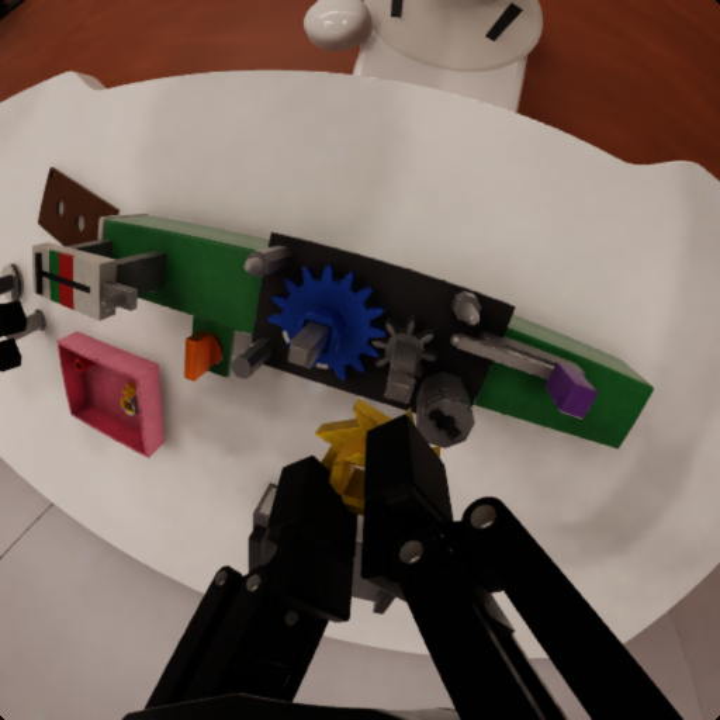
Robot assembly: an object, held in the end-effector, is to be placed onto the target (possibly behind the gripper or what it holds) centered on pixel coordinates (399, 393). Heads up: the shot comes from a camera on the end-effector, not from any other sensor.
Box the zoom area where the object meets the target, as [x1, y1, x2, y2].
[290, 350, 480, 540]
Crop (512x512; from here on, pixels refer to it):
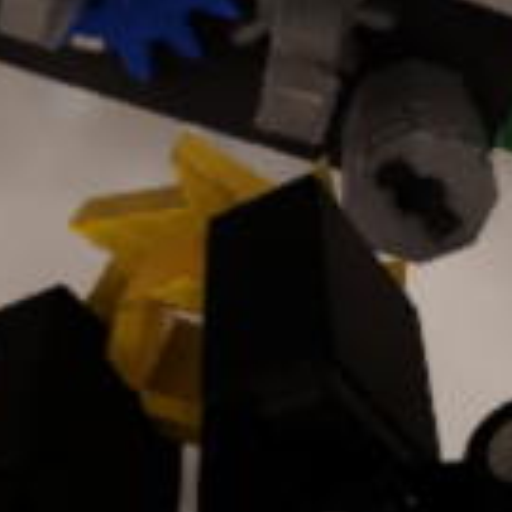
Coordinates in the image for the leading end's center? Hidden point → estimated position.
[236, 286]
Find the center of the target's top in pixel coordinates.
[294, 116]
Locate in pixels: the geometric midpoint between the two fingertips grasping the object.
[194, 307]
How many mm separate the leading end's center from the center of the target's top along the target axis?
25 mm
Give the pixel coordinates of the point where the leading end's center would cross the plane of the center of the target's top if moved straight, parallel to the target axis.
[261, 151]
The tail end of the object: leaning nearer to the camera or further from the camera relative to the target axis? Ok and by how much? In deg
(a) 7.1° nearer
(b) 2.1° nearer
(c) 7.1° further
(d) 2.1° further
a
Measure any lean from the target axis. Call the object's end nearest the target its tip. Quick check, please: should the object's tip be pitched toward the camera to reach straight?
Yes
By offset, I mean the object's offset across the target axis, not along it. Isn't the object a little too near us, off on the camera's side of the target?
No
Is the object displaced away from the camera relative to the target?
Yes
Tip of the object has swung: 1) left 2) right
2
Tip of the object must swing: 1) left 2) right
1
